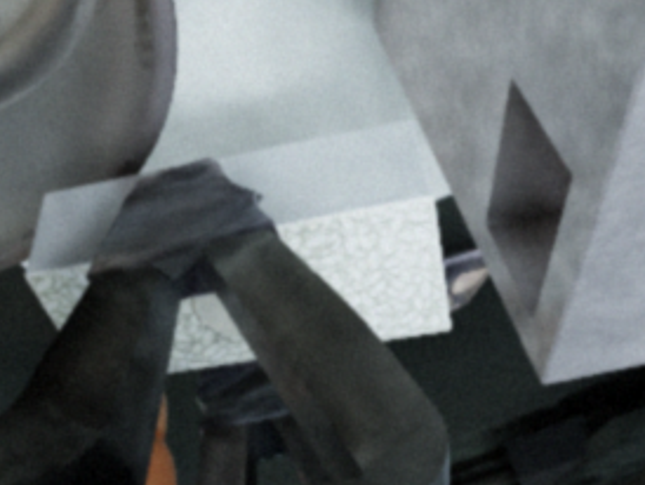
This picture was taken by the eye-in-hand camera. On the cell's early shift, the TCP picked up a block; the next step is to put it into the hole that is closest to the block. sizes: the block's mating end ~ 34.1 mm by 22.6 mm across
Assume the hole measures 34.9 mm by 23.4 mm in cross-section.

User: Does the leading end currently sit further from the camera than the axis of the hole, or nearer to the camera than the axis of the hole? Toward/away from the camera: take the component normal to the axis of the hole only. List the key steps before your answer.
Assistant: Leading end at (432, 225), hole at (522, 203)
Gap along the axis ≈ 11.6 mm
Pushed straight in, it lands at (493, 214)
Its miss has a component of 30.9 px further from the camera
Scale that way ≈ 2.0 px/mm
Offset = 30.9 / 2.0 = 15.4 mm
Final answer: further
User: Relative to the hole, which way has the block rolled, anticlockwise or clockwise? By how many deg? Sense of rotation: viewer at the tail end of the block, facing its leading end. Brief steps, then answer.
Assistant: Across its leading end, its midline runs from (422, 153) to (440, 288)
Matched to the hole, that would run from (424, 161) to (438, 280)
So it's rolled about 7° anticlockwise
Final answer: anticlockwise, 7°
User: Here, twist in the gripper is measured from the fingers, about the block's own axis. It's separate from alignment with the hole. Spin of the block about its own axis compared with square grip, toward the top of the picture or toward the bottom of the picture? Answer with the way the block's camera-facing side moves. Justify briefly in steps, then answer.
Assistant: Across its leading end, its midline runs from (422, 153) to (440, 288)
Square in the fingers, that would run from (424, 161) to (438, 280)
So it's rolled about 7° toward the top of the picture
Final answer: up
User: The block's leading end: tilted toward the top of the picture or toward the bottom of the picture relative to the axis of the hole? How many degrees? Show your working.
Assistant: Leading end at (432, 225)
50 mm back along its center line: (172, 277)
If it were straight, that would be at (164, 278)
The difference has a component of 0.7 px toward the bottom of the picture
At about 5.36 px/mm, that's 0.7 / 5.36 = 0.1 mm
Its tail end leans asin(0.1 / 50) = 0° that way
Final answer: 0°
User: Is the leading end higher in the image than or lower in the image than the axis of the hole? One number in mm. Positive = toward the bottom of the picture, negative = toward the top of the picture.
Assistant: +0.8
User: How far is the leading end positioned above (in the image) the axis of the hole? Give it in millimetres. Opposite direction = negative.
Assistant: -0.8
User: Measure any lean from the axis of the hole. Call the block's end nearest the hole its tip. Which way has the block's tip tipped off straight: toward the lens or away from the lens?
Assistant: Toward the lens, by 11°.
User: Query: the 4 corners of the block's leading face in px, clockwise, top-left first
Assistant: (411, 116), (434, 196), (452, 331), (430, 249)
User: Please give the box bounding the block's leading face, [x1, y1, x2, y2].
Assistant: [411, 116, 452, 331]
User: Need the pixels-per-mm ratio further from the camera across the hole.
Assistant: 2.2
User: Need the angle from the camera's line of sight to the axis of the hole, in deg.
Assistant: 69°
